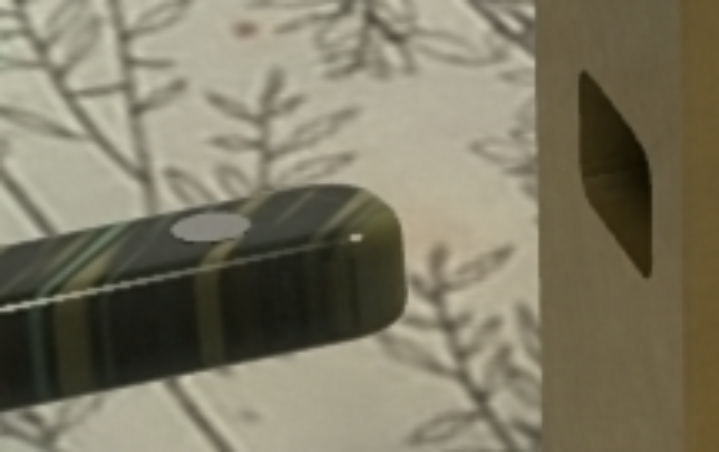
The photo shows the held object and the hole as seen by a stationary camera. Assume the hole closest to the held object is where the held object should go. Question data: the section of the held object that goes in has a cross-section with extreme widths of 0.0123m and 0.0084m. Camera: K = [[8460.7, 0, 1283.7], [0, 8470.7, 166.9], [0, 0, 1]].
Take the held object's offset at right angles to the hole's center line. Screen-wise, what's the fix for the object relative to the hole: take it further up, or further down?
Take it further up on the screen.

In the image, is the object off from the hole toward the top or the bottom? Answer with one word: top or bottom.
bottom
